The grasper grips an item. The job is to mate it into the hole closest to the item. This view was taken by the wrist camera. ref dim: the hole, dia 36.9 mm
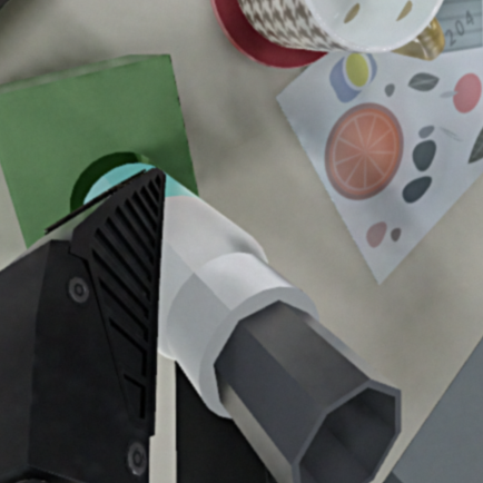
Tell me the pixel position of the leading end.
(129, 210)
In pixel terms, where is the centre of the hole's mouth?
(121, 202)
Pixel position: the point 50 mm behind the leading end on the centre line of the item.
(196, 282)
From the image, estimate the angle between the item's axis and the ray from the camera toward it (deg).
31°
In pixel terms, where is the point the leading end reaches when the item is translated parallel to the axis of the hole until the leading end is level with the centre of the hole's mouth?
(125, 205)
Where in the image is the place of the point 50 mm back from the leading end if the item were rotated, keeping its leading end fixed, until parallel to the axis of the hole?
(181, 270)
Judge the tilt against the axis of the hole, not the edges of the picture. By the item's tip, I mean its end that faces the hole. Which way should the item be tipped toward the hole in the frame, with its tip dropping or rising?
dropping
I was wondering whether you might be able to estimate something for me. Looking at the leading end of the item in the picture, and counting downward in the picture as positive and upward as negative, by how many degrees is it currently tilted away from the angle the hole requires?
-5°
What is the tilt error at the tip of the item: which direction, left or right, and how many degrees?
Left, 5°
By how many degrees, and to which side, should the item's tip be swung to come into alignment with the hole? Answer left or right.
5 degrees, right
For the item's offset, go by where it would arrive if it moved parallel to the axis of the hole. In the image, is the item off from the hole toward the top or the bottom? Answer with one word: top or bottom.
bottom
